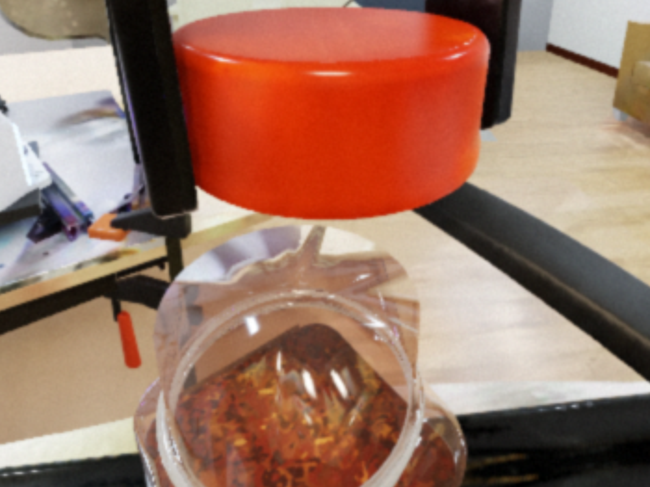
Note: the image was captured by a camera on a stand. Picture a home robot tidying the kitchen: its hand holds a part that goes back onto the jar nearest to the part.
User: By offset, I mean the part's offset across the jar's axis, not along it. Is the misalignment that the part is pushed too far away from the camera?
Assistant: Yes
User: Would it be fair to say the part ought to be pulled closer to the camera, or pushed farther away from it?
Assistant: pulled
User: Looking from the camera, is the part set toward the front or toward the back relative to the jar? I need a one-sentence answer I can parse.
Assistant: It is set toward the back.
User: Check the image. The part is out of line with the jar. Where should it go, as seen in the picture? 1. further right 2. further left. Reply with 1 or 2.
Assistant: 2
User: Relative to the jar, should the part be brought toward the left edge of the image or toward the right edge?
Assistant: It should be brought toward the left edge.
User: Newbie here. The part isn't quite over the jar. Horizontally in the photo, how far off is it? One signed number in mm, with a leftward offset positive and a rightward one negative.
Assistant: -8.3 mm
